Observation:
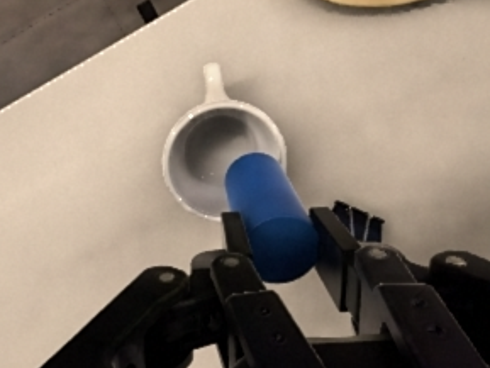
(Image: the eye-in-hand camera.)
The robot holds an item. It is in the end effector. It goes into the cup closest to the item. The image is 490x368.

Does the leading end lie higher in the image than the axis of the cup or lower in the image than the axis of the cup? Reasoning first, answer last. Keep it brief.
Leading end at x=254, y=180, cup at x=225, y=165
Gap along the axis ≈ 8.0 mm
Pushed straight in, it lands at x=252, y=176
Its miss has a component of 11.4 px down in the image
Scale that way ≈ 1.95 px/mm
Offset = 11.4 / 1.95 = 5.8 mm
Answer: Lower
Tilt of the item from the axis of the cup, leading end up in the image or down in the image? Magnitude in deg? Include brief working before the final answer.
Leading end at x=254, y=180
50 mm back along its center line: x=274, y=235
If it were straight, that would be at x=274, y=213
The difference has a component of 23.2 px down in the image
At about 2.51 px/mm, that's 23.2 / 2.51 = 9.2 mm
Its rear end leans asin(9.2 / 50) = 11° that way, so its leading end points up in the image
Answer: 11° up
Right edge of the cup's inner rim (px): x=282, y=165
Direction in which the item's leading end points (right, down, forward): [-0.02, -0.40, 0.92]
